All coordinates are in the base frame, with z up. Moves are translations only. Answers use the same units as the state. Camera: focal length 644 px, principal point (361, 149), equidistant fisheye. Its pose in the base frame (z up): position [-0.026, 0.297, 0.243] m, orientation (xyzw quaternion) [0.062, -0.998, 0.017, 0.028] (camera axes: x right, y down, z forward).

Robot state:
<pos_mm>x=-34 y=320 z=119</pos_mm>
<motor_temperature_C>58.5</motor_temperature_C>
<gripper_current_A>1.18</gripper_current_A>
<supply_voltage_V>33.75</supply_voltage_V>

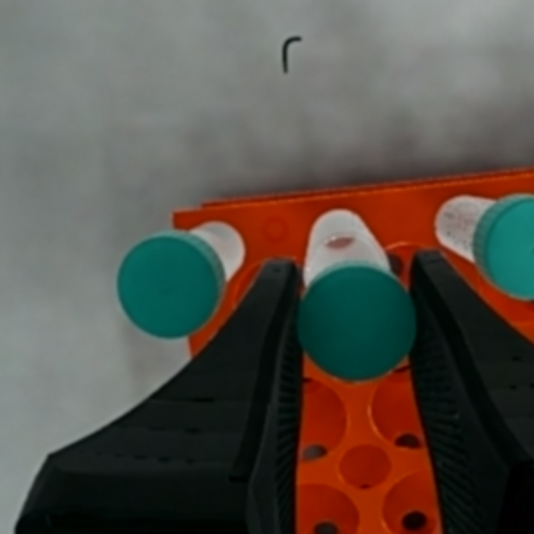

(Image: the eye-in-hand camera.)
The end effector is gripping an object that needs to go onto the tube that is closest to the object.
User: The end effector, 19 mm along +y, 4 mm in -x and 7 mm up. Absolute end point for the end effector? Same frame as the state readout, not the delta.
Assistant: x=-38 y=339 z=126
